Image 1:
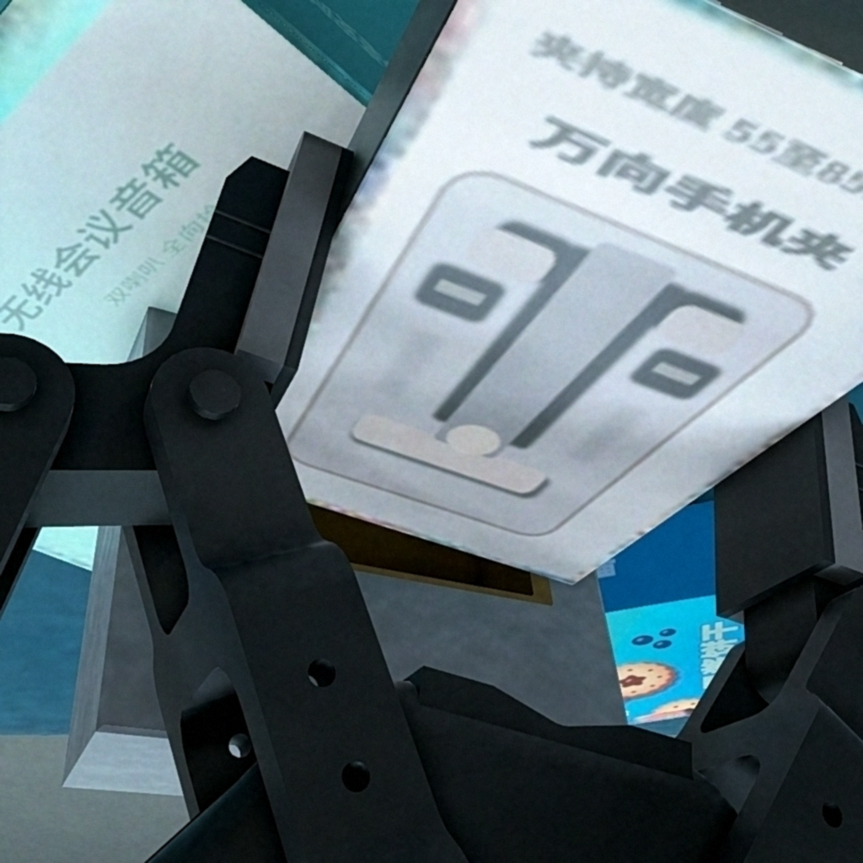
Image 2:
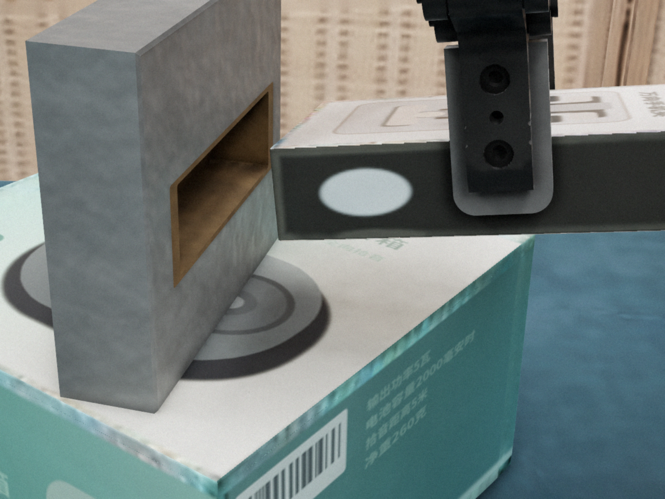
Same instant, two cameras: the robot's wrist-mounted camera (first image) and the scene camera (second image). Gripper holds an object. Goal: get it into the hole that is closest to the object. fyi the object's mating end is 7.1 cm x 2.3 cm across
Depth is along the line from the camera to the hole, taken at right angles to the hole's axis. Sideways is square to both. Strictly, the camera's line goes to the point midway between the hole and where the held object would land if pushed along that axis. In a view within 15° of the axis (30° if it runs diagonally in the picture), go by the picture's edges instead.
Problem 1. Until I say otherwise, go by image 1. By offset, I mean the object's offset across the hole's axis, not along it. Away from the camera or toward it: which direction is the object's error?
Toward the camera.
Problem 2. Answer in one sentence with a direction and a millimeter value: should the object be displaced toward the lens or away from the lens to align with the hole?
It should be displaced 5.4 mm away from the lens.
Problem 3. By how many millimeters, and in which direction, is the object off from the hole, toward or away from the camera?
5.4 mm toward the camera
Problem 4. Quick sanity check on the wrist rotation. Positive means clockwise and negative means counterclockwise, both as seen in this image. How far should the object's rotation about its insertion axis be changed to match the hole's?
-9.7°
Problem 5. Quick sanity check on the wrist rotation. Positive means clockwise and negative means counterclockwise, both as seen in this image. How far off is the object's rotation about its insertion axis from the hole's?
9.7°
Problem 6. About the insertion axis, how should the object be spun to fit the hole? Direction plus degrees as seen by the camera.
CCW 9.7°
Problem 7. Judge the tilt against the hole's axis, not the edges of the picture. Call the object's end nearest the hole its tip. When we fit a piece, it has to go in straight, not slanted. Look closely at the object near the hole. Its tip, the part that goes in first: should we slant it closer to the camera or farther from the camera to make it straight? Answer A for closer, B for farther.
A
